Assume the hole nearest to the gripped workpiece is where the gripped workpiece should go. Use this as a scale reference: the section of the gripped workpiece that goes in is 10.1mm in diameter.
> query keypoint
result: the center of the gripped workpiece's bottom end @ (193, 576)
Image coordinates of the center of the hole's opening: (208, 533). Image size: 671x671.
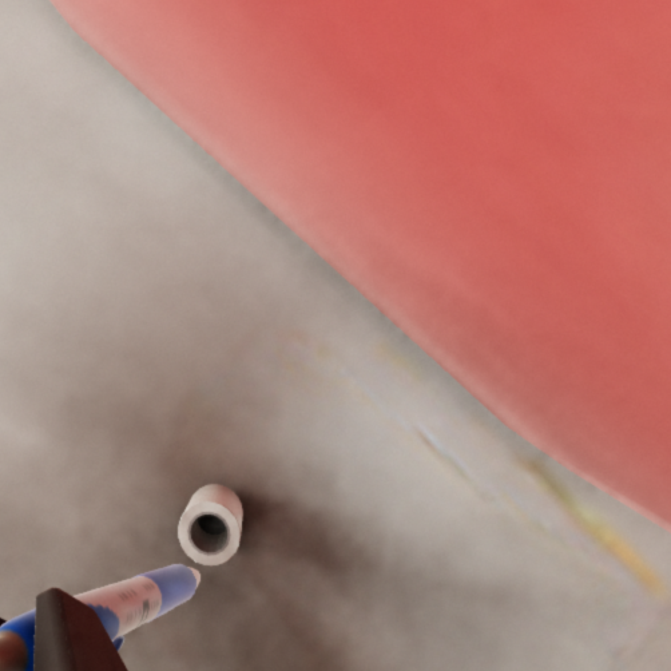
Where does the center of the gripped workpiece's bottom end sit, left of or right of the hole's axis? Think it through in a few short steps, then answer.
Leading end at (193, 576), hole at (208, 533)
Gap along the axis ≈ 25.6 mm
Pushed straight in, it lands at (200, 555)
Its miss has a component of 9.0 px left
Scale that way ≈ 2.89 px/mm
Offset = 9.0 / 2.89 = 3.1 mm
Answer: left
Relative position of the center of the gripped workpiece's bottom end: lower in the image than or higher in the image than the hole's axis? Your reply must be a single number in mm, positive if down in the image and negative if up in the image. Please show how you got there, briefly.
Leading end at (193, 576), hole at (208, 533)
Gap along the axis ≈ 25.6 mm
Pushed straight in, it lands at (200, 555)
Its miss has a component of 22.9 px down in the image
Scale that way ≈ 2.99 px/mm
Offset = 22.9 / 2.99 = 7.7 mm
Answer: 7.7
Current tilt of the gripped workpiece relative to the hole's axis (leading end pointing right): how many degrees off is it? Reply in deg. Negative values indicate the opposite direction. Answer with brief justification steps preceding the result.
Leading end at (193, 576)
50 mm back along its center line: (153, 594)
If it were straight, that would be at (175, 635)
The difference has a component of 22.7 px left
At about 4.09 px/mm, that's 22.7 / 4.09 = 5.6 mm
Its tail end leans asin(5.6 / 50) = 6° that way, so its leading end points right
Answer: 6
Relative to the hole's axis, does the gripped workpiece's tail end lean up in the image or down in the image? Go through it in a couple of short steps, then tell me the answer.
Leading end at (193, 576)
50 mm back along its center line: (153, 594)
If it were straight, that would be at (175, 635)
The difference has a component of 37.3 px up in the image
At about 4.32 px/mm, that's 37.3 / 4.32 = 8.6 mm
Its tail end leans asin(8.6 / 50) = 10° that way, so its leading end points down in the image
Answer: up
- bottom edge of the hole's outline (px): (209, 552)
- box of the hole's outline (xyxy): [190, 514, 227, 552]
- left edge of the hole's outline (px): (190, 532)
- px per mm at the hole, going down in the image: 3.0
